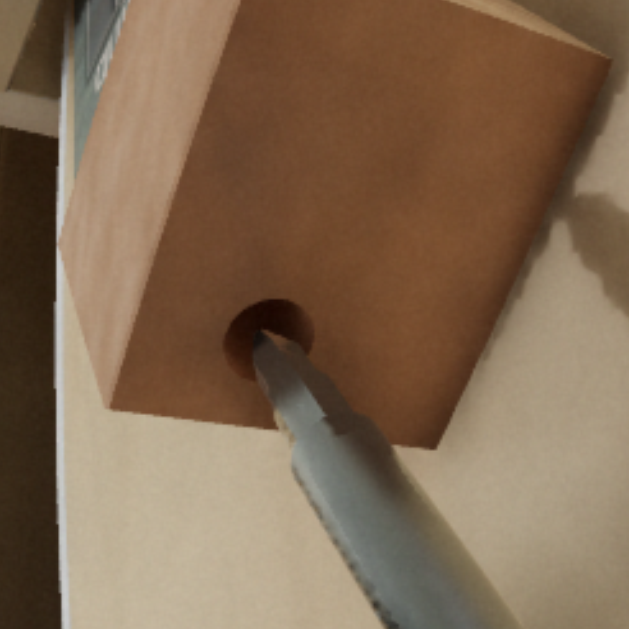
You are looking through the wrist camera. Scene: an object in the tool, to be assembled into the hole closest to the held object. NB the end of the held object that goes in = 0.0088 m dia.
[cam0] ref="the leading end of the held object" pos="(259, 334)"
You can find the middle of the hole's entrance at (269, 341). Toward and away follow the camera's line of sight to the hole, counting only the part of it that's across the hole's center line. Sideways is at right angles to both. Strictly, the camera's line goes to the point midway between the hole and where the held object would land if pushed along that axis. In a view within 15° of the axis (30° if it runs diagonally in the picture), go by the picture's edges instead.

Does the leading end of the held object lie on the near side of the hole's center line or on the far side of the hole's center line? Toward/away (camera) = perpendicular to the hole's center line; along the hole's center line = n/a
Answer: Near side
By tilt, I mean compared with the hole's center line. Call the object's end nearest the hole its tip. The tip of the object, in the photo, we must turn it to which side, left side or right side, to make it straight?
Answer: right
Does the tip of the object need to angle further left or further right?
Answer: Further right
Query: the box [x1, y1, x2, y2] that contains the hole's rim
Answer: [223, 299, 314, 381]
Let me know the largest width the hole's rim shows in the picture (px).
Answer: 95
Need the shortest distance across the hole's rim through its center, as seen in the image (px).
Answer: 78
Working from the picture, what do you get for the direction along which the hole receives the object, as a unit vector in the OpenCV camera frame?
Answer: [-0.37, -0.55, 0.75]
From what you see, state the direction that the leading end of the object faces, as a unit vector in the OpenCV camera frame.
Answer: [-0.41, -0.53, 0.74]
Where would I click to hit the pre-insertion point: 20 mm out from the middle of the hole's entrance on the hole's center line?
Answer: (330, 450)
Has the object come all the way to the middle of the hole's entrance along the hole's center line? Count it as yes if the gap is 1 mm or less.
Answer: Yes
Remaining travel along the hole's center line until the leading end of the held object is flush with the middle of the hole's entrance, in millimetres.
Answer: 0.4 mm
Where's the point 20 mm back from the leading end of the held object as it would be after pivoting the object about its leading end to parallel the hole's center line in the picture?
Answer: (319, 443)
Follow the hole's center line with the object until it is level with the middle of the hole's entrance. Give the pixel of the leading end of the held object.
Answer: (258, 332)
